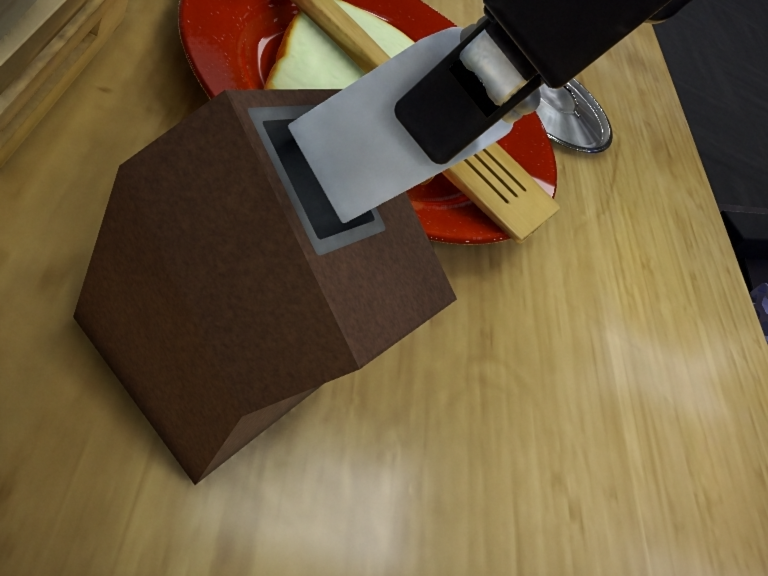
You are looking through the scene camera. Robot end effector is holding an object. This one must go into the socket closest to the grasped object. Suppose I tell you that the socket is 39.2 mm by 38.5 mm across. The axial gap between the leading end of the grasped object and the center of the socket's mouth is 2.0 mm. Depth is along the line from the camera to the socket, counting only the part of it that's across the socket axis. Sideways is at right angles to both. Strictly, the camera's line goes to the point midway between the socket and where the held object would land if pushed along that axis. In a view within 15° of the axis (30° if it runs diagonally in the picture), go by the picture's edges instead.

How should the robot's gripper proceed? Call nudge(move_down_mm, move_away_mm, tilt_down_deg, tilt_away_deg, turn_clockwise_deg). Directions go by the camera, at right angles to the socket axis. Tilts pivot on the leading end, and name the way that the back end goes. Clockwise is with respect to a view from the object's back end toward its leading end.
nudge(0.3, -8.0, 0, -1, 7)
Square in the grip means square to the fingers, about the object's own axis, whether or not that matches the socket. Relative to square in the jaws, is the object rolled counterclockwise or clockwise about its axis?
clockwise
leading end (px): [337, 164]
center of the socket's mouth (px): [322, 174]
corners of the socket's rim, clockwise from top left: [261, 121], [326, 116], [375, 220], [318, 240]
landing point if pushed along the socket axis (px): [332, 167]
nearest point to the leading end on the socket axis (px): [327, 171]
